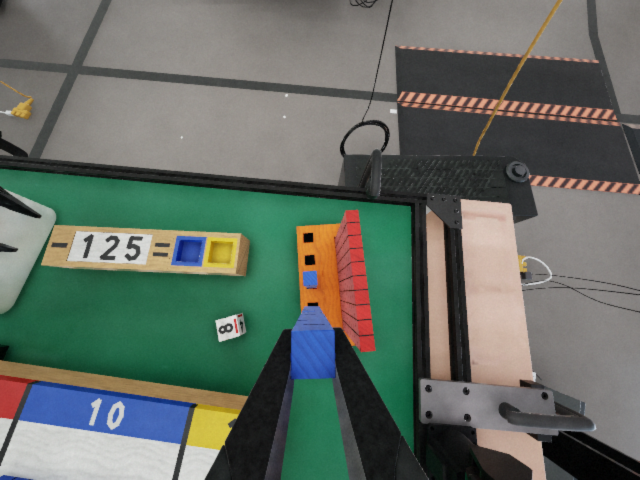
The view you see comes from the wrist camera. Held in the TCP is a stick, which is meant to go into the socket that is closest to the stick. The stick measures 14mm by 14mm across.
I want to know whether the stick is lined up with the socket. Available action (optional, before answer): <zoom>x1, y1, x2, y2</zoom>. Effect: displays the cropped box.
<zoom>260, 280, 360, 380</zoom>
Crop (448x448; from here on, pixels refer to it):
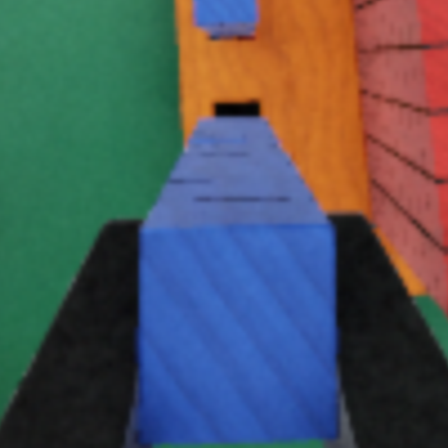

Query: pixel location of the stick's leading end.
x=232, y=152

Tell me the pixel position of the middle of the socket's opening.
x=237, y=125

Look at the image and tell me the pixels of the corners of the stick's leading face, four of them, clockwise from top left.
x=199, y=118, x=265, y=117, x=266, y=187, x=199, y=188

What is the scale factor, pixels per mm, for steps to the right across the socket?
3.0

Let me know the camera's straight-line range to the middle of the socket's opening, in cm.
33.9 cm

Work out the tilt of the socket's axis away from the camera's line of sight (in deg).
4°

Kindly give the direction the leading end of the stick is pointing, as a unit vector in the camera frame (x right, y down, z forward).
[-0.04, 0.24, 0.97]

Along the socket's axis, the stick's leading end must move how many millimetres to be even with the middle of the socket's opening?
Hard to tell when looking along the axis: roughly 108 to 143 mm. A look from the side would help.

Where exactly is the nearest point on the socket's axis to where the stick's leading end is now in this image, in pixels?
x=232, y=166

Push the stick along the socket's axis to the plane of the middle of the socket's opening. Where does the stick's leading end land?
x=237, y=117

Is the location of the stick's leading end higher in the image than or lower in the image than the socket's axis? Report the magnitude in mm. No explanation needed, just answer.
higher, 3 mm

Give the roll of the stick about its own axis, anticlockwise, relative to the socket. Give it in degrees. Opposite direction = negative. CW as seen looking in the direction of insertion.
-4

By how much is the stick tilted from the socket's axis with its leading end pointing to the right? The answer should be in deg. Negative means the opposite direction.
-1
